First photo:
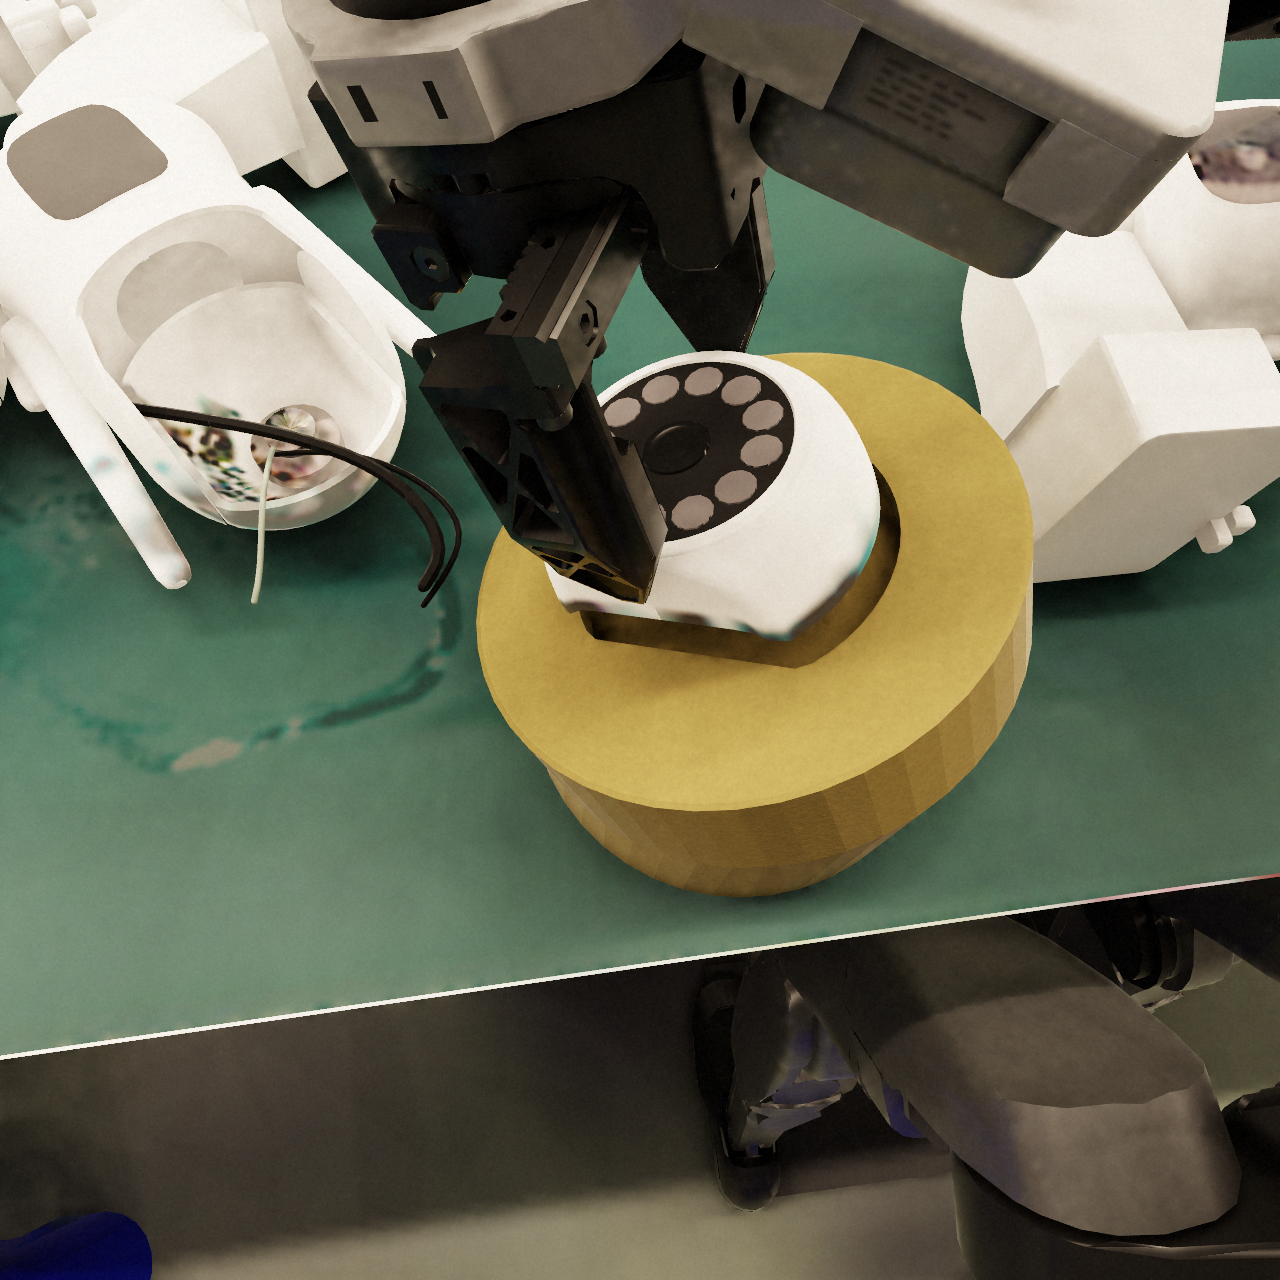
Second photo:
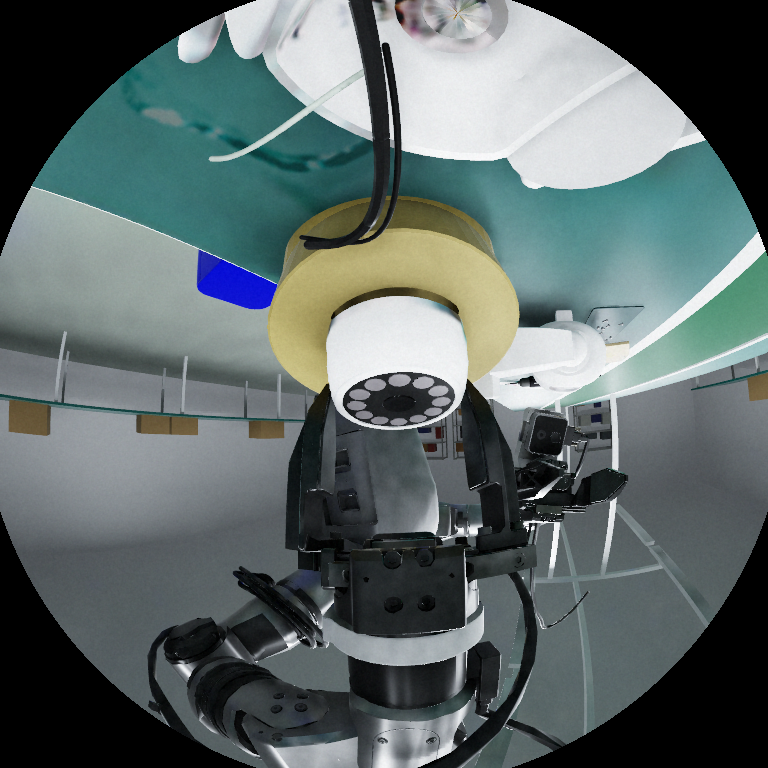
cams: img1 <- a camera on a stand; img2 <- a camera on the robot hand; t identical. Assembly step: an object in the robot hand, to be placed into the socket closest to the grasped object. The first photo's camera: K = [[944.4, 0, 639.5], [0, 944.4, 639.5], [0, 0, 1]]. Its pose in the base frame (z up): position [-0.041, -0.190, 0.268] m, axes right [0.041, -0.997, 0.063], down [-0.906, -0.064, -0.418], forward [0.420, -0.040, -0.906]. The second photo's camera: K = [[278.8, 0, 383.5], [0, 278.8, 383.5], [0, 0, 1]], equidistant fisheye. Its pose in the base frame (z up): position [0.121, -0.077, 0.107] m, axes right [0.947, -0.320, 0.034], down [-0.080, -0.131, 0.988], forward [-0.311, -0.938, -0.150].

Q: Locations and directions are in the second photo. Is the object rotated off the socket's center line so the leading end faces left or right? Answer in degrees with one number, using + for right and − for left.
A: +1
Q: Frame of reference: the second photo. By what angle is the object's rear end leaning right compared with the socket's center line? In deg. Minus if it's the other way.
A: -1
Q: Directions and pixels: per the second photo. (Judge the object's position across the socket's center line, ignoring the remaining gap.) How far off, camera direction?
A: 3.0 mm too close to the camera.
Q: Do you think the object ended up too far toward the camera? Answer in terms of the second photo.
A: Yes
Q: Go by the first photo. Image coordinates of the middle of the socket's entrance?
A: (730, 547)
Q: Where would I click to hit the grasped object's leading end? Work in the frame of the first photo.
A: (709, 527)
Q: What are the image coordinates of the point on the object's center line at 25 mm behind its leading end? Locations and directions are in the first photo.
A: (680, 459)
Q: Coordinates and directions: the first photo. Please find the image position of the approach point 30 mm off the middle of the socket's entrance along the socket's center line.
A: (697, 466)
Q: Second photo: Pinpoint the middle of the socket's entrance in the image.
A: (395, 347)
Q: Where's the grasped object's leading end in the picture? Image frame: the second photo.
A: (395, 355)
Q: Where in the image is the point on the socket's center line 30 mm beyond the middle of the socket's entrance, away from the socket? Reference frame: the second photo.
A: (400, 393)
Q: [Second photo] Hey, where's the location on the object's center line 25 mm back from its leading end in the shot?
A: (398, 396)
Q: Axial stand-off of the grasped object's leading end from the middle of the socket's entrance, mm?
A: 8.3 mm
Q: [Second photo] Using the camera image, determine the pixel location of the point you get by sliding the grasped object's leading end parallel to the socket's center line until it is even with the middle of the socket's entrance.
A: (394, 343)
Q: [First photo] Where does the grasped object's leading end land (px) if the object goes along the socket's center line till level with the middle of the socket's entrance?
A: (718, 548)
